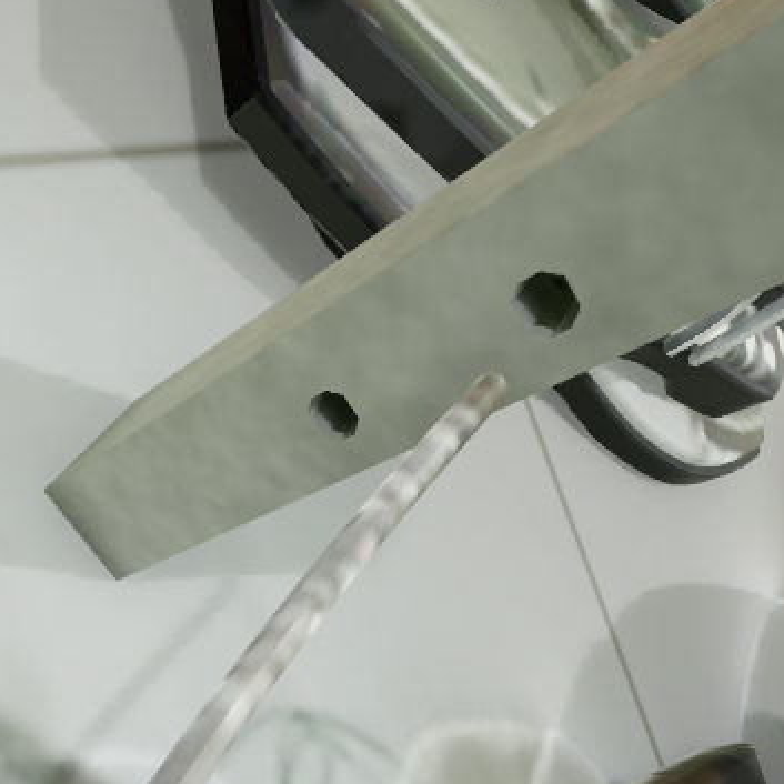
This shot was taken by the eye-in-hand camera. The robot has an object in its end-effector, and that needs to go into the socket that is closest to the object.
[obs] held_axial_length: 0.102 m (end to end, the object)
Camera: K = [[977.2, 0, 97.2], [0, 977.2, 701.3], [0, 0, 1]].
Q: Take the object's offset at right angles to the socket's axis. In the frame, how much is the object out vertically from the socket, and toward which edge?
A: 3.5 mm, toward the bottom edge
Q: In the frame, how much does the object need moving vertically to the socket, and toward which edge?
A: 3.5 mm, toward the top edge
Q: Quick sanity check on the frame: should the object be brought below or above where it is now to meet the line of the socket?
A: Above
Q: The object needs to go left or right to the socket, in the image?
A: Right
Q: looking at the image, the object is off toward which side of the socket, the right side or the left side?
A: the left side
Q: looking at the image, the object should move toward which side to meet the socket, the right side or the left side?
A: the right side
